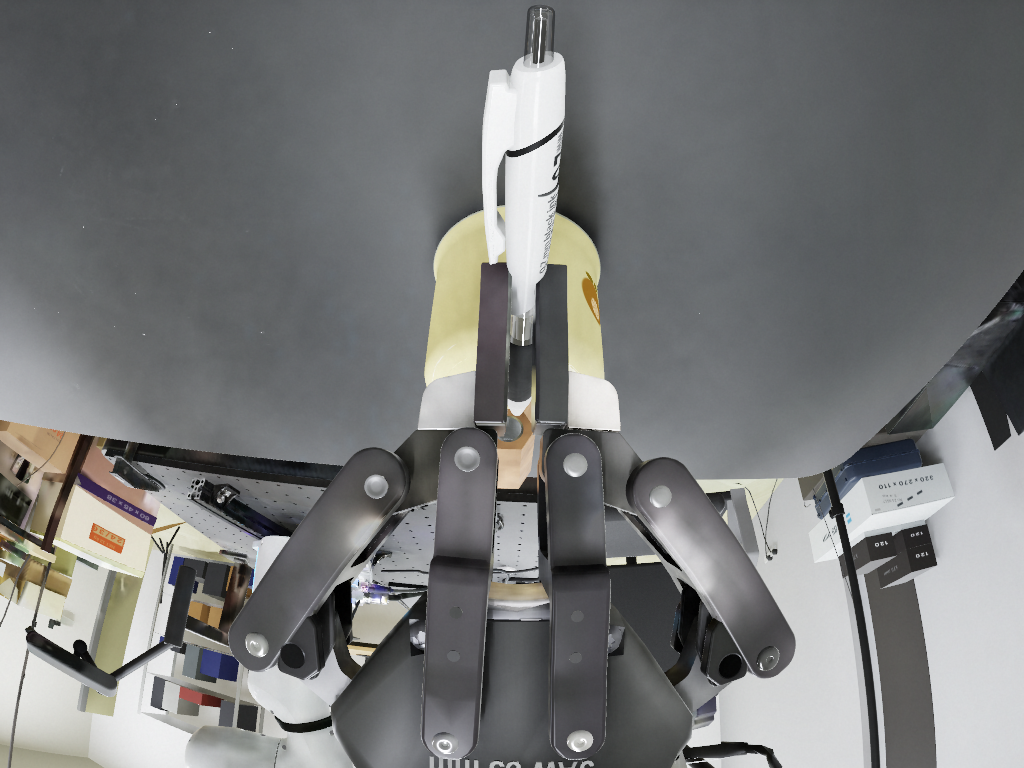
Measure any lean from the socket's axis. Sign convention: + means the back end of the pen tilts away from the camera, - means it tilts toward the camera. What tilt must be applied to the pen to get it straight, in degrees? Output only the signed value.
+8.6

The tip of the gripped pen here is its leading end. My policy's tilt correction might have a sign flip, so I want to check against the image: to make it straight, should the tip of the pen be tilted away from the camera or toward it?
The tip should be tilted toward the camera.

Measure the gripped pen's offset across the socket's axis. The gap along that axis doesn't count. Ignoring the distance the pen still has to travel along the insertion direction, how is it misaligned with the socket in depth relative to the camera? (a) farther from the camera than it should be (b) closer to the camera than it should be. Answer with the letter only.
b

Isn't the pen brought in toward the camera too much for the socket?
Yes

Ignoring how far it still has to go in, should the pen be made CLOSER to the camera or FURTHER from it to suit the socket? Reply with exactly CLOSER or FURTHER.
FURTHER

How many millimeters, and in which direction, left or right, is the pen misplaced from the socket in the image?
3.1 mm, right

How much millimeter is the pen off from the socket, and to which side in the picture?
3.1 mm to the right

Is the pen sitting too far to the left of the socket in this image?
No
